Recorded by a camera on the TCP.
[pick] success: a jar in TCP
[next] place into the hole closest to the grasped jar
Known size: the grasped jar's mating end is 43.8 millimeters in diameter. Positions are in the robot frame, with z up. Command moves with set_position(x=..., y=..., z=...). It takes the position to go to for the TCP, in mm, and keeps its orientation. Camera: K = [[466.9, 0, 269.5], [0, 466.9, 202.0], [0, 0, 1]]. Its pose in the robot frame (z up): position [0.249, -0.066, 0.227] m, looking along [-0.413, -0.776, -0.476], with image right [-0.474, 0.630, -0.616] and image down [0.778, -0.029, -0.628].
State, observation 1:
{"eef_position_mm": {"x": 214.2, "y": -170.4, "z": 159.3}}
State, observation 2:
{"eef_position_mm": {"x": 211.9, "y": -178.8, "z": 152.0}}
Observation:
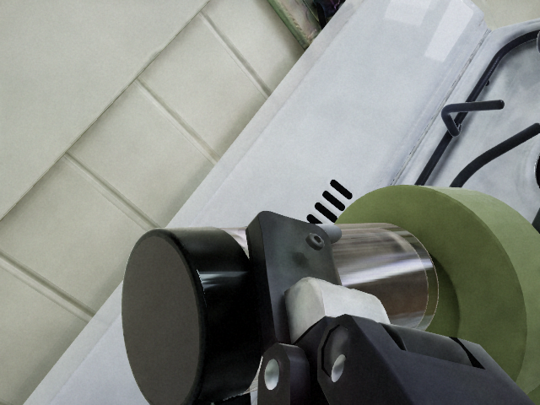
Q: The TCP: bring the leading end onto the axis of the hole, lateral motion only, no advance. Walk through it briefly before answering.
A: Now at {"x": 211.9, "y": -178.8, "z": 152.0}
Move by {"x": 7.6, "y": -2.3, "z": -6.1}
x: 211.9 + 7.6 = 219.5
y: -178.8 - 2.3 = -181.1
z: 152.0 - 6.1 = 145.9
So: set_position(x=219.5, y=-181.1, z=145.9)

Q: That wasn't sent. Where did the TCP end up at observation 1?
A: {"x": 214.2, "y": -170.4, "z": 159.3}
